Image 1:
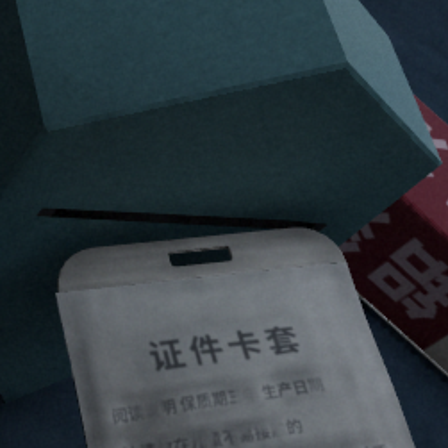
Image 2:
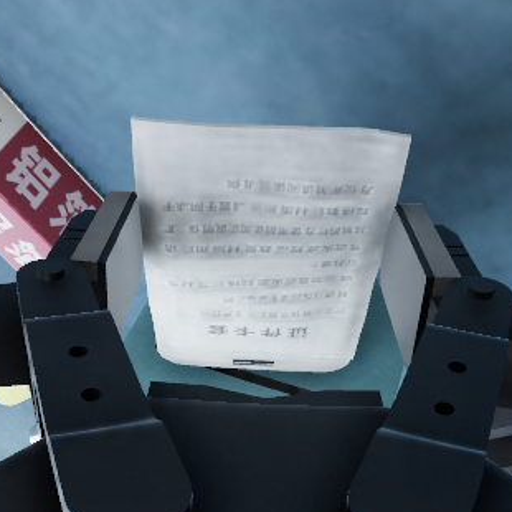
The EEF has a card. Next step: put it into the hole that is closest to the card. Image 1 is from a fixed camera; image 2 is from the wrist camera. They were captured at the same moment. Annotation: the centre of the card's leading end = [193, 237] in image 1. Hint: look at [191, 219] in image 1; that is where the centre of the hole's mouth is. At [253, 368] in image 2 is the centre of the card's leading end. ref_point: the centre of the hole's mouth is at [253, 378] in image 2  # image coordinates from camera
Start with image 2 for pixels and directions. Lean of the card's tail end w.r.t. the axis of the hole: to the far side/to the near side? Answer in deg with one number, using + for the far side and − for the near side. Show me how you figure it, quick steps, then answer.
Leading end at [253, 368]
50 mm back along its center line: [261, 270]
If it were straight, that would be at [259, 268]
The difference has a component of 2.5 px to the near side
At about 3.2 px/mm, that's 2.5 / 3.2 = 0.8 mm
Its tail end leans asin(0.8 / 50) = 1° that way, so its leading end points to the far side
Answer: -1
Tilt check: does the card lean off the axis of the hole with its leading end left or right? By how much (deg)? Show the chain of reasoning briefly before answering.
Leading end at [253, 368]
50 mm back along its center line: [261, 270]
If it were straight, that would be at [259, 268]
The difference has a component of 1.9 px right
At about 4.1 px/mm, that's 1.9 / 4.1 = 0.5 mm
Its tail end leans asin(0.5 / 50) = 1° that way, so its leading end points left
Answer: left, 1°
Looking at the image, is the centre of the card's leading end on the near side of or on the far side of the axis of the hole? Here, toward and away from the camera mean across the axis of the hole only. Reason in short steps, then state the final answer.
Image 2: leading end at [253, 368], hole at [253, 378]
Image 1: leading end at [193, 237], hole at [191, 219]
Let g be the gap along the axis, d the offset away from image 2's camera, and s the offset to the right in image 2
s ≈ 0.0 mm
In image 2 it looks 3.0 mm out along the axis: 0.48 g + 0.88 d = 3.0
In image 1 it looks 3.4 mm out along the axis: 0.9 g + 0.41 d - 0.15 s = 3.4
Solving: g = 3.0 mm, d = 1.8 mm
Answer: far side
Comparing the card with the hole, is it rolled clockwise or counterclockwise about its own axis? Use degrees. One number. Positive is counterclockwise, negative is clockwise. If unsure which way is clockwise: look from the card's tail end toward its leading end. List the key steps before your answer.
Across its leading end, its midline runs from [174, 363] to [333, 371]
Matched to the hole, that would run from [181, 343] to [329, 392]
So it's rolled about 18° counterclockwise
Answer: 18
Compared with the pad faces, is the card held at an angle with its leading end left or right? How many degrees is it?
0°
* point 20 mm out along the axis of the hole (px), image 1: [219, 314]
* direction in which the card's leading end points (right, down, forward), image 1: [-0.18, -0.85, 0.50]
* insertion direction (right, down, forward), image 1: [-0.18, -0.85, 0.49]
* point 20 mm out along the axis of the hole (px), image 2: [255, 344]
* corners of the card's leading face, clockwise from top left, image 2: [174, 362], [333, 369], [333, 372], [174, 364]
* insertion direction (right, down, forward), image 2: [0.01, 0.80, 0.60]
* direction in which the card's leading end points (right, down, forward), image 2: [0.01, 0.79, 0.61]
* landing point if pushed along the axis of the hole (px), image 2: [253, 373]
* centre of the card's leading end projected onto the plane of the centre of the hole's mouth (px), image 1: [189, 224]
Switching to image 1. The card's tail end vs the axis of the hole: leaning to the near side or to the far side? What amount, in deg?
near side, 1°
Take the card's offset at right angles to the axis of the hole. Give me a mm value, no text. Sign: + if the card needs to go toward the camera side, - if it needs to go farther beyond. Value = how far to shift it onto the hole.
1.8
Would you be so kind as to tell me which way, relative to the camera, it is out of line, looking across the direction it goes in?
Away from the camera
